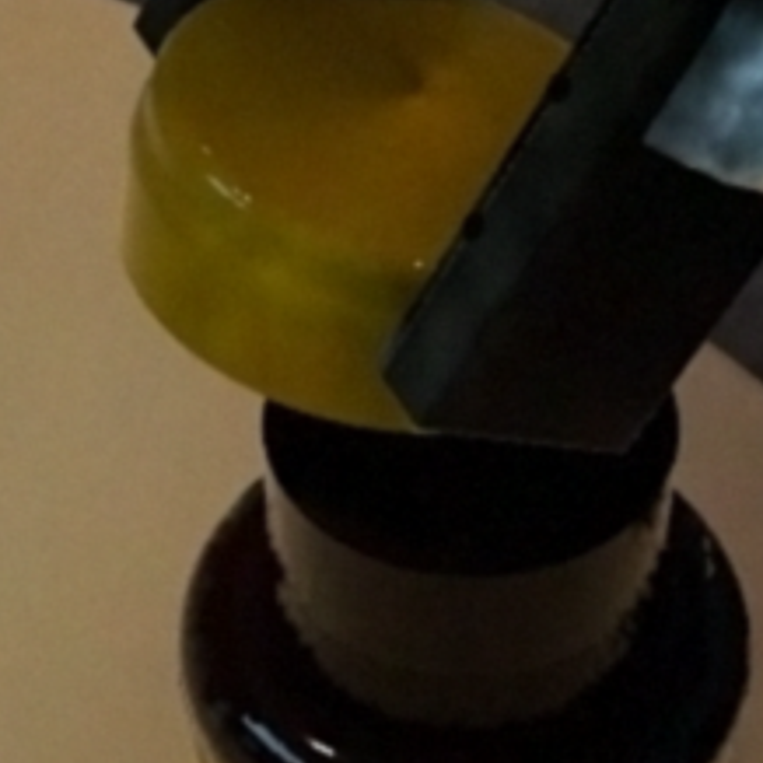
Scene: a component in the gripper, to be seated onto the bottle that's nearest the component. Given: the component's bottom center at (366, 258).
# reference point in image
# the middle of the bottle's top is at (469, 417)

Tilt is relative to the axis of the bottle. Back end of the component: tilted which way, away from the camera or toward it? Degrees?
Away from the camera, 4.2°
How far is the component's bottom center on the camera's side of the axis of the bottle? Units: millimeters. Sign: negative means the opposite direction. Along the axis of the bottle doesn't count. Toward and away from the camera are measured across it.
-9.8
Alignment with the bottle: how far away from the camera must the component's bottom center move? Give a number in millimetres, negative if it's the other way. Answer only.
-9.8
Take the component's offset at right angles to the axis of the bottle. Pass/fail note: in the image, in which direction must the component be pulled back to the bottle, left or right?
Right
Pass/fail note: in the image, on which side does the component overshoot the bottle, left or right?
Left
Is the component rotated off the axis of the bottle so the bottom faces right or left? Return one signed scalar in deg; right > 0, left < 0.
-13.7
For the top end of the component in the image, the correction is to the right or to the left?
left
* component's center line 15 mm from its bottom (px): (411, 101)
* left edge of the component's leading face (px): (117, 212)
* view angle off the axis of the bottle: 44.3°
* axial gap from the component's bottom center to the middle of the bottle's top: 7.9 mm
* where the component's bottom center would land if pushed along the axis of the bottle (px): (367, 331)
